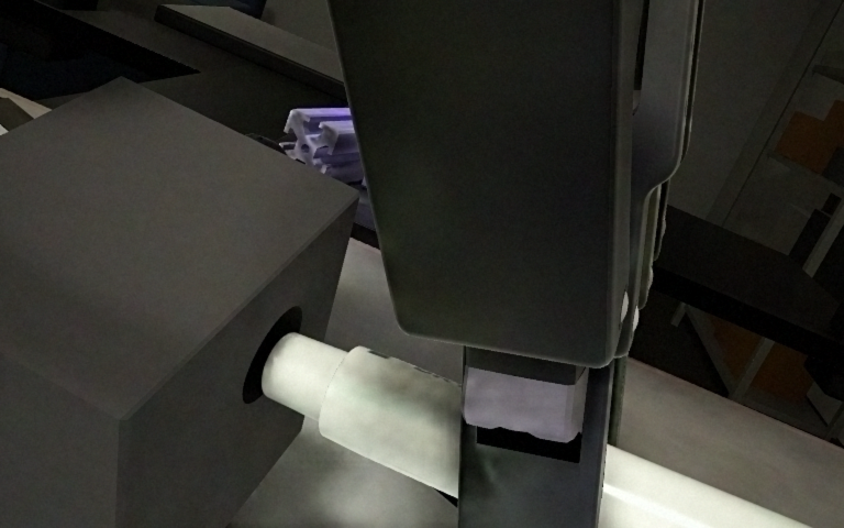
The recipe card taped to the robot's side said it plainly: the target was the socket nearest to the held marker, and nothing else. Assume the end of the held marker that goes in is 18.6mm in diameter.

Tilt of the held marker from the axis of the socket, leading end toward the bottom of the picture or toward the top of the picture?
down
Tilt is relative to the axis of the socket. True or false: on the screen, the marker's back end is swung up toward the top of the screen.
True
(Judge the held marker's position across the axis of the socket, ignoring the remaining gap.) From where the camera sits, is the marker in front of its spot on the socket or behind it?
behind
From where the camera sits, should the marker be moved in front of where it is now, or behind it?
in front
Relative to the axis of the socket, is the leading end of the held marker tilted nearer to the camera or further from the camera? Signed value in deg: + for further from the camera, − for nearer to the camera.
+7
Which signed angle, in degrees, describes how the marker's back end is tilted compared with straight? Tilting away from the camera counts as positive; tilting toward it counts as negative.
-7°
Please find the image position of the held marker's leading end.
(278, 363)
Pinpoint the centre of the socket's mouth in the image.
(273, 354)
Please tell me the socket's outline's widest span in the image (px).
111
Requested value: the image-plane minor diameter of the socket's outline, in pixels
30
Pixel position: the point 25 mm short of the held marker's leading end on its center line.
(395, 413)
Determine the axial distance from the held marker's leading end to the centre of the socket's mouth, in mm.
1.3
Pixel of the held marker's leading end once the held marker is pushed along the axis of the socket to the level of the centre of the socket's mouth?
(272, 360)
